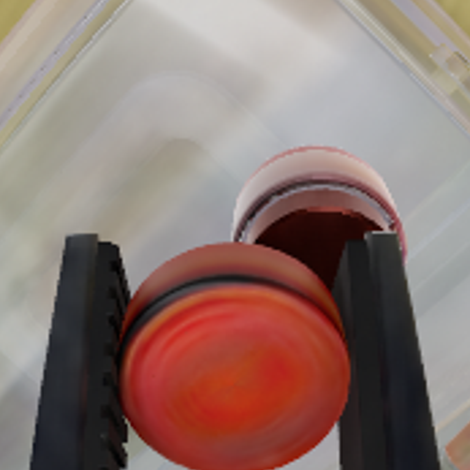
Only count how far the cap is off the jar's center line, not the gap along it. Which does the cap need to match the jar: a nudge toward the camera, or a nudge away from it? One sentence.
It needs a nudge toward the camera.
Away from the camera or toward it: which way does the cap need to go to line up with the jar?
toward
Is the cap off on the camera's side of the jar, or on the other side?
the other side
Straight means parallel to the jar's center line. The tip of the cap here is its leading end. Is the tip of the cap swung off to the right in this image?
No.
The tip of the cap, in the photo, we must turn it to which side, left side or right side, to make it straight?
right
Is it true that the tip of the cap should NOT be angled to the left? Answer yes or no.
yes
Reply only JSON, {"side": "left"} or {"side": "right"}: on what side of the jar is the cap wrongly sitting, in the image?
{"side": "left"}
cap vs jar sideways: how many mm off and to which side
14.8 mm, left
